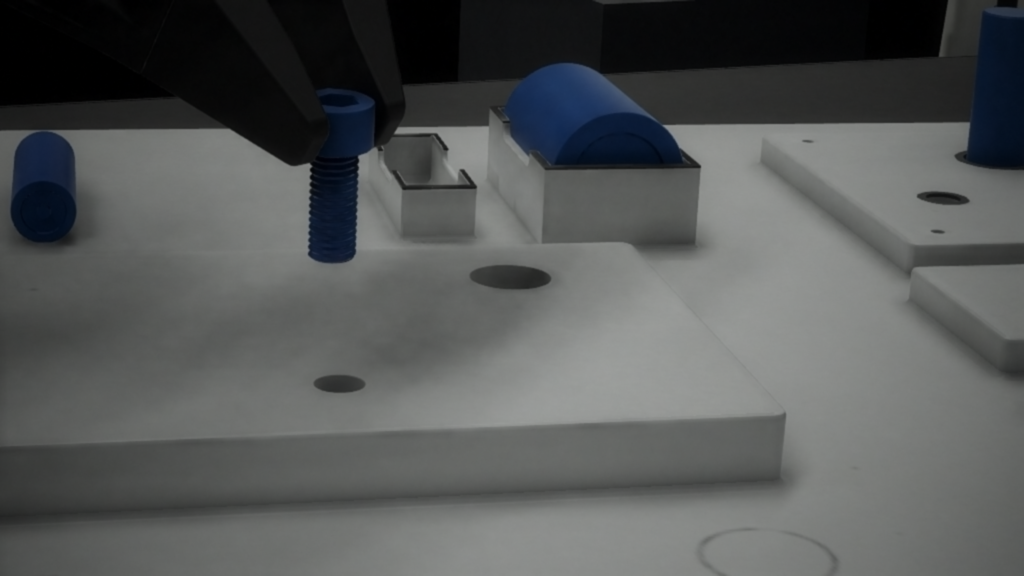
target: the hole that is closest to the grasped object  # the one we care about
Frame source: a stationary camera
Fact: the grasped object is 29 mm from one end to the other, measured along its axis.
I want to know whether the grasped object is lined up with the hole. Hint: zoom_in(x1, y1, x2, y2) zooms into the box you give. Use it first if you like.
zoom_in(30, 50, 490, 510)
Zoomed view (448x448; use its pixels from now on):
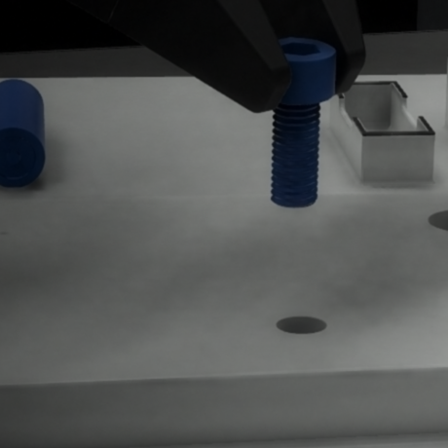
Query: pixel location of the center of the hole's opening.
(301, 324)
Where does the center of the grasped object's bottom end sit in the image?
(294, 200)
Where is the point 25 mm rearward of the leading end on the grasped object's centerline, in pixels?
(298, 67)
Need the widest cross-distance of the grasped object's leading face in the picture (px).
47 px
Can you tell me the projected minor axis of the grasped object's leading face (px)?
18 px
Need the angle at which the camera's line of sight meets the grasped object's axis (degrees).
67°
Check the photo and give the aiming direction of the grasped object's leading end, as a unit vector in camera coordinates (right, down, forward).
[-0.06, 0.91, 0.40]
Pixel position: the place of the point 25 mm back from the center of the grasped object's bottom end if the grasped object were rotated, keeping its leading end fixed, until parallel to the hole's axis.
(296, 63)
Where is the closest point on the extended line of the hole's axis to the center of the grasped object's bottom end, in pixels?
(303, 206)
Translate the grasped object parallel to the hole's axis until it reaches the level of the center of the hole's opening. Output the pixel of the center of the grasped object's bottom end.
(291, 316)
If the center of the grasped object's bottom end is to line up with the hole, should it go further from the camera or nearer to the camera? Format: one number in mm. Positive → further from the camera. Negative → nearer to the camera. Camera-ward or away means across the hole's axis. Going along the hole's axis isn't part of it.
-3.9
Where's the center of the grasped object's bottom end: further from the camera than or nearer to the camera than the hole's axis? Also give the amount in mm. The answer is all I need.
further, 3.9 mm
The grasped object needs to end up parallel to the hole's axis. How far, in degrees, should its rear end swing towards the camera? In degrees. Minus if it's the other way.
-6
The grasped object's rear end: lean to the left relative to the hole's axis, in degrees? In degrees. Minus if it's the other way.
-1
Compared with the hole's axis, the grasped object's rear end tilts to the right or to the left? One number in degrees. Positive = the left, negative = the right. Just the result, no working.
-1
